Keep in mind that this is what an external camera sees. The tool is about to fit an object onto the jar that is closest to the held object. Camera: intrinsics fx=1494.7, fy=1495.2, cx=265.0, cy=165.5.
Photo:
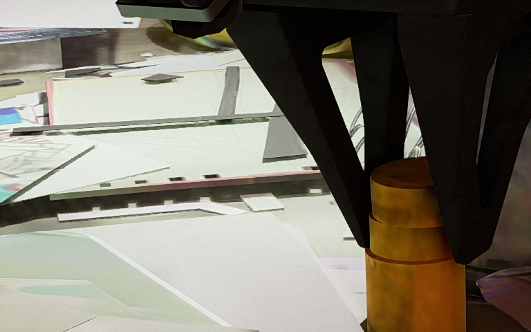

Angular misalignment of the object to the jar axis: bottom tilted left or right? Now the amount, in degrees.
Right, 2.2°
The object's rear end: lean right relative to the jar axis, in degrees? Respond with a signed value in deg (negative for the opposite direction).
-2.2
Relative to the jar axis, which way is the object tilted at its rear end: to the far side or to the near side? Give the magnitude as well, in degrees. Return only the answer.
Near side, 3.1°
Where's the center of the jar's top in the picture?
(414, 213)
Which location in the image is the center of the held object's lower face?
(424, 209)
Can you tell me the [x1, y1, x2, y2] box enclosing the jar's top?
[369, 201, 459, 226]
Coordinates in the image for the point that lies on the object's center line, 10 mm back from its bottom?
(422, 175)
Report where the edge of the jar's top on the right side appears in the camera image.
(459, 212)
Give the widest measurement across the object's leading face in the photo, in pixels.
105 px
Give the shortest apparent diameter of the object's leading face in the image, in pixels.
35 px
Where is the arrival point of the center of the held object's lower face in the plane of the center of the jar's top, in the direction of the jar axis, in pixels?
(424, 214)
